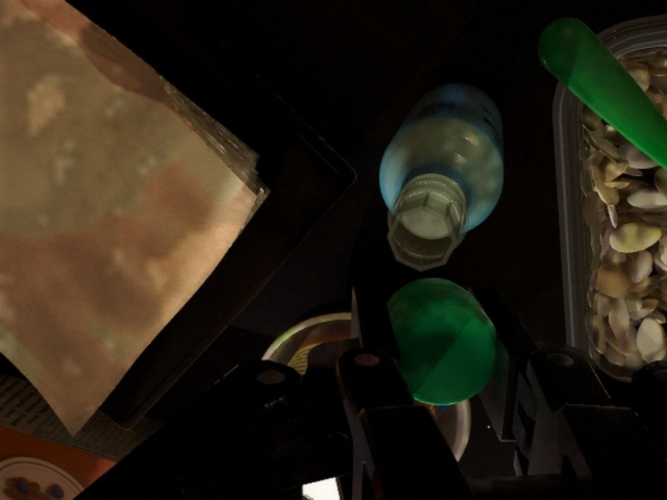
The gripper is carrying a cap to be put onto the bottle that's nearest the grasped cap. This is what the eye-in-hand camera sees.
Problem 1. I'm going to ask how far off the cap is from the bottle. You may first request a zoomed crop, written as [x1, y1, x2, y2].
[270, 160, 530, 420]
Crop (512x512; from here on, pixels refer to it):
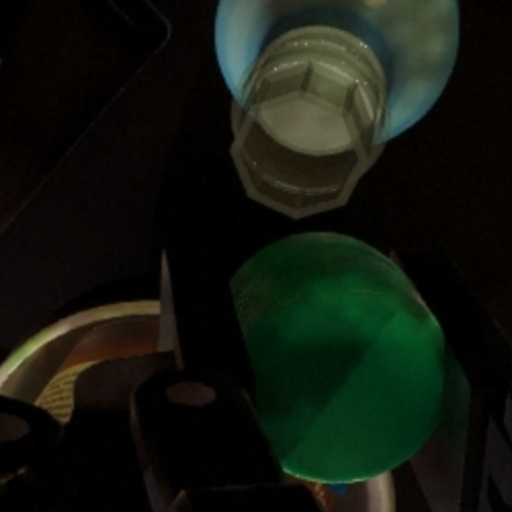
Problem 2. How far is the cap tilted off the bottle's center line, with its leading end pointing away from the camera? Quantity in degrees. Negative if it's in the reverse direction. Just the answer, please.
11
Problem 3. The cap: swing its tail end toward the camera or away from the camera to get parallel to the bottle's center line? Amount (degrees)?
Away, 11 degrees
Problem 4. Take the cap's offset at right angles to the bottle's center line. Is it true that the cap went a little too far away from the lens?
Yes
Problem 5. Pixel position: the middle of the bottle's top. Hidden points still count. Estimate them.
(298, 155)
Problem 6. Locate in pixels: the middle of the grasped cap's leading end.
(314, 327)
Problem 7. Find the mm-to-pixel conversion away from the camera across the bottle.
6.2
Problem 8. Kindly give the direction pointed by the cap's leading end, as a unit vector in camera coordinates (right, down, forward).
[-0.04, -0.24, 0.97]
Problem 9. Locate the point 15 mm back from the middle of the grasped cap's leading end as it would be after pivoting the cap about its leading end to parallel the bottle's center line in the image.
(301, 389)
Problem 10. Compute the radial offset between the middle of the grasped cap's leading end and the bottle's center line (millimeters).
10.3 mm
